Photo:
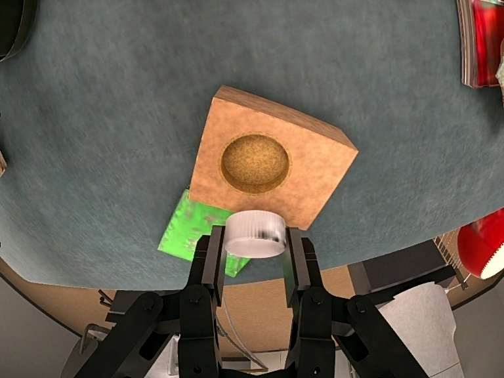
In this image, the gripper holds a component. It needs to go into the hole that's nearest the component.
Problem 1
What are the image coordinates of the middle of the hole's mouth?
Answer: [255, 166]
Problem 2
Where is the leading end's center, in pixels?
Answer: [255, 222]
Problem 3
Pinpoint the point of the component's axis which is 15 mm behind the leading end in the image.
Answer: [255, 248]
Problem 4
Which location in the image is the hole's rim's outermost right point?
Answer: [289, 166]
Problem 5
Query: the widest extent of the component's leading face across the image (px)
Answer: 59 px
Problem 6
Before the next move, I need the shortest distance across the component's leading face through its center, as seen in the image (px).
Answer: 25 px
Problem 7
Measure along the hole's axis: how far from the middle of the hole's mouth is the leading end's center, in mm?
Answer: 19.2 mm
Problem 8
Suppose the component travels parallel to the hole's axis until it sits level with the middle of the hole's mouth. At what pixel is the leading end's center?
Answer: [255, 199]
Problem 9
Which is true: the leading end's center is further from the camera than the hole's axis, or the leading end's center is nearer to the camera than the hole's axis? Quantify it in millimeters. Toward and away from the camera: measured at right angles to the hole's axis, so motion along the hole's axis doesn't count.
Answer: further, 23.5 mm
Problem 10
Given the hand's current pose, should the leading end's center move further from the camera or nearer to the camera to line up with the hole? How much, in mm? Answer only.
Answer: nearer, 23.5 mm
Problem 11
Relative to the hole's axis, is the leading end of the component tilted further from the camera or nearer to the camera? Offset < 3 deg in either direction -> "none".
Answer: nearer
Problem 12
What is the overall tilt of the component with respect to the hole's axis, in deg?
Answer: 20 deg
